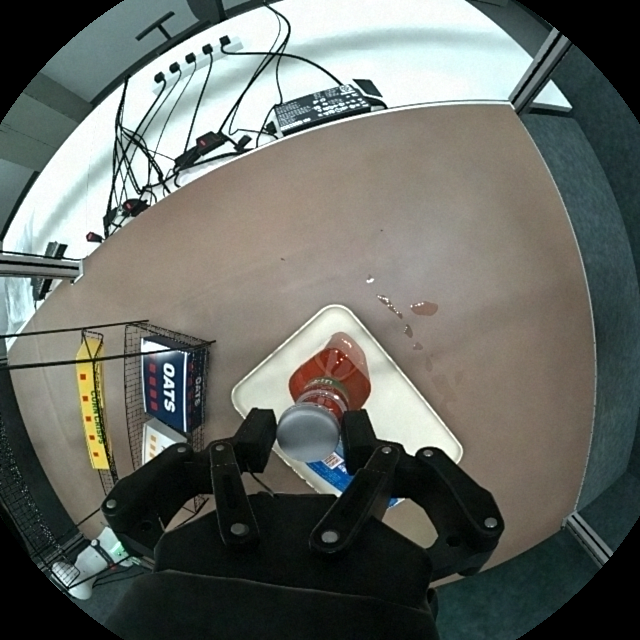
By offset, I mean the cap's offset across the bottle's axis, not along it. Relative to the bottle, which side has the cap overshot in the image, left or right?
Left

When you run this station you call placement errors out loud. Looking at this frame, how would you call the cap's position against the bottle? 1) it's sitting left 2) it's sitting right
1

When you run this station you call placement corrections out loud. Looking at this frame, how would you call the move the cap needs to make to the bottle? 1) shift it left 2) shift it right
2

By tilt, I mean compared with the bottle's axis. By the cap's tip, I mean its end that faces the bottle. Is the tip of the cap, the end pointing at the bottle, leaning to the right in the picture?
No

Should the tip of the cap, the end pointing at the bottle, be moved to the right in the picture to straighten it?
Yes
